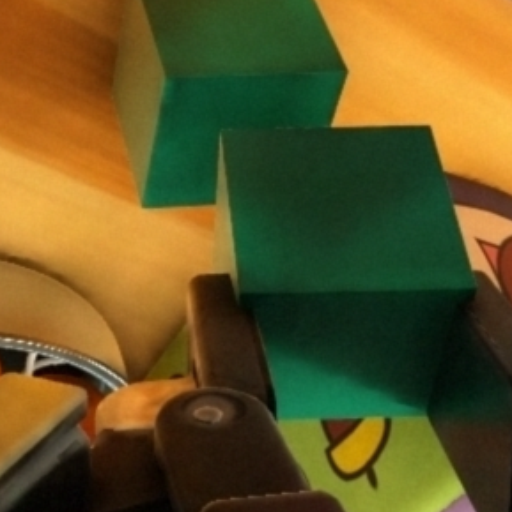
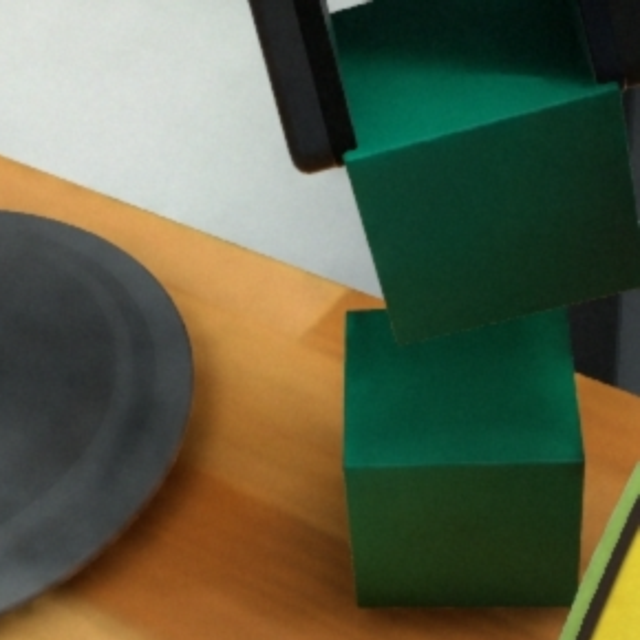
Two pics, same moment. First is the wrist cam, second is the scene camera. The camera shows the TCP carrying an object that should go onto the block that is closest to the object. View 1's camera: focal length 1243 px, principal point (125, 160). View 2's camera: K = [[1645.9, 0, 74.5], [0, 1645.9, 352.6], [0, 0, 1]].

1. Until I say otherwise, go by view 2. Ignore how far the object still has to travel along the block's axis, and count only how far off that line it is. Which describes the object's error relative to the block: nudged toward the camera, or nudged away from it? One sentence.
It's nudged away from the camera.
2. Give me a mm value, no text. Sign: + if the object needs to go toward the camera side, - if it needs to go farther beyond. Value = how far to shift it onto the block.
6.6
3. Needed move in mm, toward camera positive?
6.6 mm
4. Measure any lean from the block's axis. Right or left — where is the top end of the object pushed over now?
It is pushed over to the left.
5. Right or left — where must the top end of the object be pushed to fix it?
It must be pushed to the right.
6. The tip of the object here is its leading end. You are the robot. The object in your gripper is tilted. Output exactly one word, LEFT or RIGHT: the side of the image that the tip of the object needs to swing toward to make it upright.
LEFT
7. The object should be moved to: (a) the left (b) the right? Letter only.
a
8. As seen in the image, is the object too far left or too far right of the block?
Too far right
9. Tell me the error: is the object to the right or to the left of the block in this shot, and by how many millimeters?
To the right, 5.1 millimeters
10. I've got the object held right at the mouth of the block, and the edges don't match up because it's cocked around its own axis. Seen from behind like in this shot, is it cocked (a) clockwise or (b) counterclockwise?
b
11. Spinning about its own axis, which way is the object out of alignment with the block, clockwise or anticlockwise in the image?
It's out anticlockwise.
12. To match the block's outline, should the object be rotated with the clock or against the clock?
with
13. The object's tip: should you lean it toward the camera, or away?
toward
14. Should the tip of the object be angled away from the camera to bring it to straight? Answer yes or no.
no
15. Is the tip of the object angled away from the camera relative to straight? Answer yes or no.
yes
